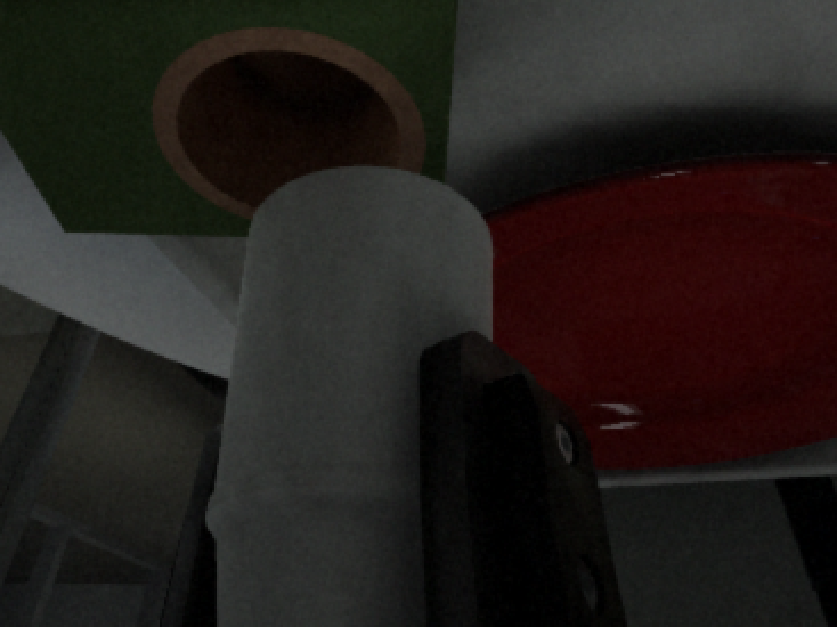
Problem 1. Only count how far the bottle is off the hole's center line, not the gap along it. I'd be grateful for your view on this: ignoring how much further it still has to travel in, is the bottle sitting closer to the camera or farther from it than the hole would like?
farther
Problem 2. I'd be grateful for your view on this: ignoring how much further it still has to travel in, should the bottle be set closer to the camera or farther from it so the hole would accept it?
closer
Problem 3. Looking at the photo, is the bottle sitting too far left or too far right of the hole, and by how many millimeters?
Too far right, 19 mm
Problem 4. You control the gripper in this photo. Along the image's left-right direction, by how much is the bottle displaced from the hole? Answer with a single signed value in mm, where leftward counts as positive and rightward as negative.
-19 mm
